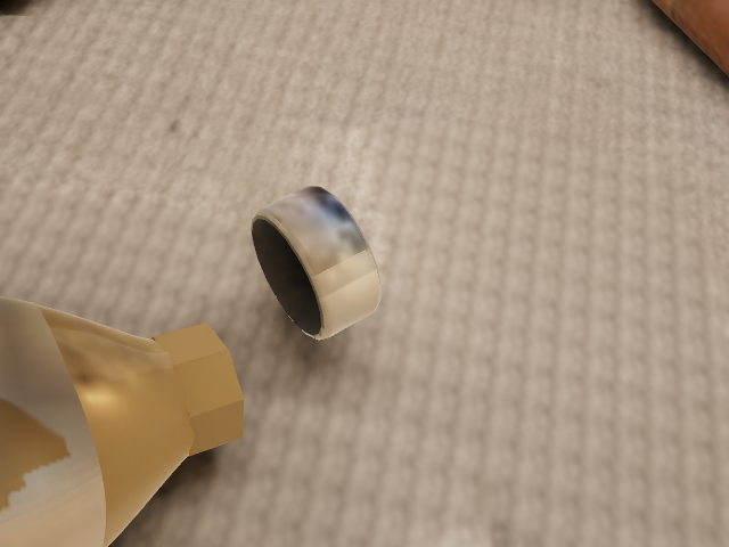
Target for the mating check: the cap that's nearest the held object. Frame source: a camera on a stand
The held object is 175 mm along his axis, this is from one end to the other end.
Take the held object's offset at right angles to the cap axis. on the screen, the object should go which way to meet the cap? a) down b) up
b
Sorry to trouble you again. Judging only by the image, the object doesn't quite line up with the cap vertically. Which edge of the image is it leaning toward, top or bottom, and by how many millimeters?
Bottom, 14.5 mm
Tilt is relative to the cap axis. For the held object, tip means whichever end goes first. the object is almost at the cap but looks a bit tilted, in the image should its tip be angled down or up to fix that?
its tip should be angled up.
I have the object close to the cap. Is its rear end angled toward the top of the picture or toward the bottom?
Top
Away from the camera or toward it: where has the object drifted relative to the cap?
Away from it
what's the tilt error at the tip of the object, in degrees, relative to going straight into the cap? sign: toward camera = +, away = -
-10°
